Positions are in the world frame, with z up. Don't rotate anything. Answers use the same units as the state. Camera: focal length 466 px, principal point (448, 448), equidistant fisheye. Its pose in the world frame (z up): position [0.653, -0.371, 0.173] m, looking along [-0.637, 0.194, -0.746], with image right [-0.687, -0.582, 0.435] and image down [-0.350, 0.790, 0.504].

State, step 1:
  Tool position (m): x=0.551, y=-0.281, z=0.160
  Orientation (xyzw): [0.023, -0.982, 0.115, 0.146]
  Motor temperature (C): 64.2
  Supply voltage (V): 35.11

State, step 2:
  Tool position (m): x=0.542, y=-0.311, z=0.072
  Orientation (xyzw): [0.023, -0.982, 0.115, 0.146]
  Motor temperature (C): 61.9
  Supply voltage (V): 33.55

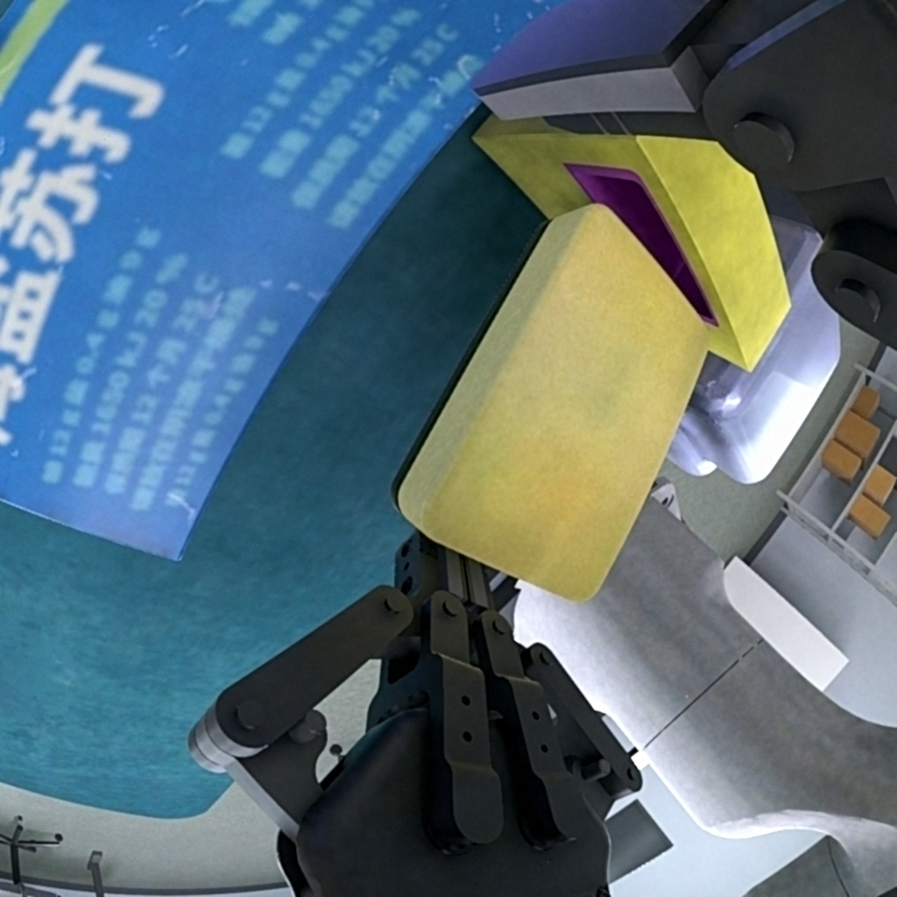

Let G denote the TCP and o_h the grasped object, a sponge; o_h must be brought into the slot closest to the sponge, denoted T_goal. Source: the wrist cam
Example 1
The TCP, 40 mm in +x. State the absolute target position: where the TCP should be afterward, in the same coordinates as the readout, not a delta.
x=0.582, y=-0.311, z=0.072

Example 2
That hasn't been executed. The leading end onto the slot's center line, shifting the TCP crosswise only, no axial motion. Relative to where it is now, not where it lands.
x=0.000, y=0.000, z=0.000
